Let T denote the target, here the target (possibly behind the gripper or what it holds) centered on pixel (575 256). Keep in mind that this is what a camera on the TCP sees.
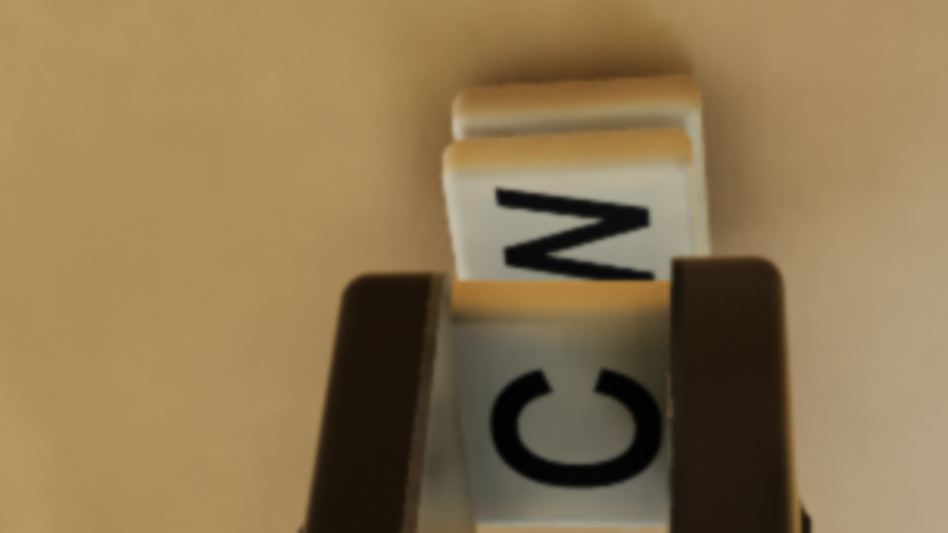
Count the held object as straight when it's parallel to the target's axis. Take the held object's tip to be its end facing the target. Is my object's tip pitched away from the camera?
Yes.
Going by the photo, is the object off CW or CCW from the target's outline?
It's off 2° CW.
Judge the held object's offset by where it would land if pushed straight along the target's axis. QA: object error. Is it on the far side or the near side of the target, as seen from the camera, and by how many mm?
Near side, 5 mm
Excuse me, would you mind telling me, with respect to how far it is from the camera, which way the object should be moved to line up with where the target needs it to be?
Farther from the camera
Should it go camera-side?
No.
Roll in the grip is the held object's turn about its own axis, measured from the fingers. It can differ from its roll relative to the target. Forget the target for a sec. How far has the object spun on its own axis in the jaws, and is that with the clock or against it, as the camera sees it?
2 degrees with the clock
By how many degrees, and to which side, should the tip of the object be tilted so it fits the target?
2° to the left
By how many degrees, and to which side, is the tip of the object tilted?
2° to the right
